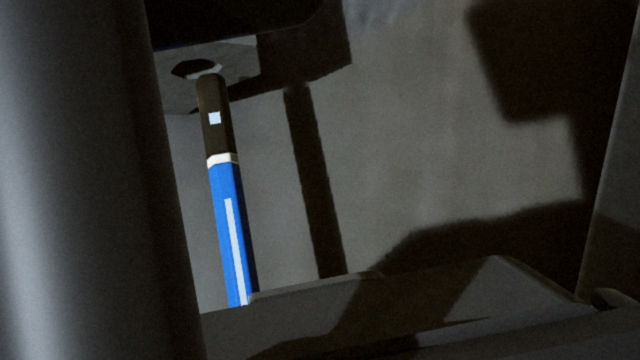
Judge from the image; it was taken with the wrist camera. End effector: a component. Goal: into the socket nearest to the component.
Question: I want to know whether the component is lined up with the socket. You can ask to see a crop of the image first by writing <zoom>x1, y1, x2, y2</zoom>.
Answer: <zoom>130, 10, 300, 180</zoom>
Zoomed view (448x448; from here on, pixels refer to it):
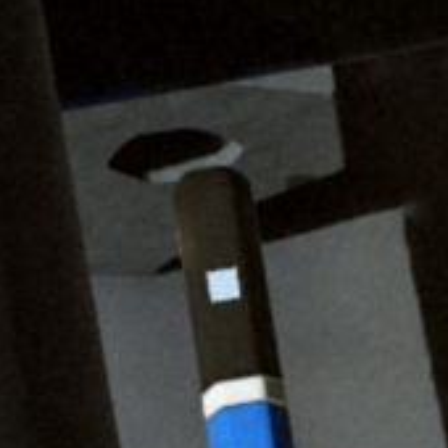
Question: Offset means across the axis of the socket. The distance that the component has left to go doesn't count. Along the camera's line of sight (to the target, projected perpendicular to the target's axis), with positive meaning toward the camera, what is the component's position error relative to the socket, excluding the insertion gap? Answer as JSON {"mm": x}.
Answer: {"mm": 1.7}
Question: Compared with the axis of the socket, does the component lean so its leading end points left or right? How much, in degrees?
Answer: 1.2 deg left
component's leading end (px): [208, 173]
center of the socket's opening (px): [175, 156]
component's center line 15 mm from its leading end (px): [230, 312]
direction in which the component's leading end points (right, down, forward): [-0.18, -0.95, 0.24]
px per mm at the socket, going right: 9.9
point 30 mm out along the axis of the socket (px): [212, 439]
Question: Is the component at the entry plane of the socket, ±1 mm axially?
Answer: no
